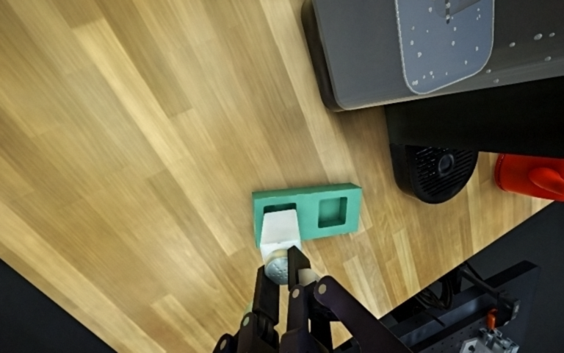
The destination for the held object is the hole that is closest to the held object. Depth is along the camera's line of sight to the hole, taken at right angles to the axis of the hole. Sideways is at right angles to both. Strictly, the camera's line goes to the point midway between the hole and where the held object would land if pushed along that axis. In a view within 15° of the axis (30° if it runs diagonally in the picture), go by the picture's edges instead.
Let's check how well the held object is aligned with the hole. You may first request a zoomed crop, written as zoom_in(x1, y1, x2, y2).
zoom_in(240, 180, 360, 300)
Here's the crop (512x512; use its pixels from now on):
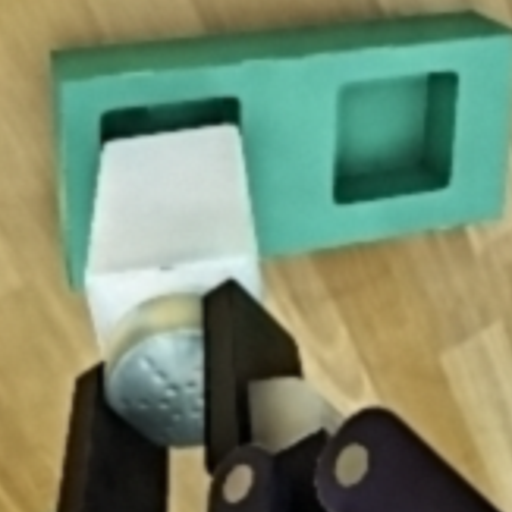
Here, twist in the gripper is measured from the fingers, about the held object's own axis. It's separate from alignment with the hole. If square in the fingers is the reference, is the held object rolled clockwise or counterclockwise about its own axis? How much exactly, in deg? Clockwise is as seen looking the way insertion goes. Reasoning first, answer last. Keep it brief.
Across its leading end, its midline runs from (113, 194) to (245, 176)
Square in the fingers, that would run from (128, 220) to (232, 148)
So it's rolled about 31° clockwise
So: 31 degrees clockwise
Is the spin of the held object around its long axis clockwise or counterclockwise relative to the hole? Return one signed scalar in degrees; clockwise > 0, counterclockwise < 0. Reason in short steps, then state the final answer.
Across its leading end, its midline runs from (113, 194) to (245, 176)
Matched to the hole, that would run from (112, 185) to (246, 184)
So it's rolled about 9° counterclockwise
So: -9
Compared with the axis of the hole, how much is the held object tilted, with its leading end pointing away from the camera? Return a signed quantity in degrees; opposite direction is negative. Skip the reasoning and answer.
-1
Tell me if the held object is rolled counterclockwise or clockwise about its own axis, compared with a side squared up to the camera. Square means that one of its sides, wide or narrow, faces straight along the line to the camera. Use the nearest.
Counterclockwise
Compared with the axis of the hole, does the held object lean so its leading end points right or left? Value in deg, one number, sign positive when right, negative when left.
16
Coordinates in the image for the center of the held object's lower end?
(179, 185)
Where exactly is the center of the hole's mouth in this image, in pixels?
(172, 168)
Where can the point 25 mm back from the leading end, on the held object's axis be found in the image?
(180, 249)
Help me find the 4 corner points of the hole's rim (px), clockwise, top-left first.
(98, 110), (240, 94), (240, 221), (104, 242)
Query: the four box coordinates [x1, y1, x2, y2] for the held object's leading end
[100, 119, 253, 246]
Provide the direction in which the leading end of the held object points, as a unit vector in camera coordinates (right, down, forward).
[-0.01, -0.37, 0.93]
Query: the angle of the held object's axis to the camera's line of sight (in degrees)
36
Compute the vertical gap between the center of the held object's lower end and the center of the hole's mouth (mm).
6.0
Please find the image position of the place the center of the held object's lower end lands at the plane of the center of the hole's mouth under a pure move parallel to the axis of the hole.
(173, 174)
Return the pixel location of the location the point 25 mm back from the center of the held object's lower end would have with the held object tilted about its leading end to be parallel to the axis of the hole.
(206, 235)
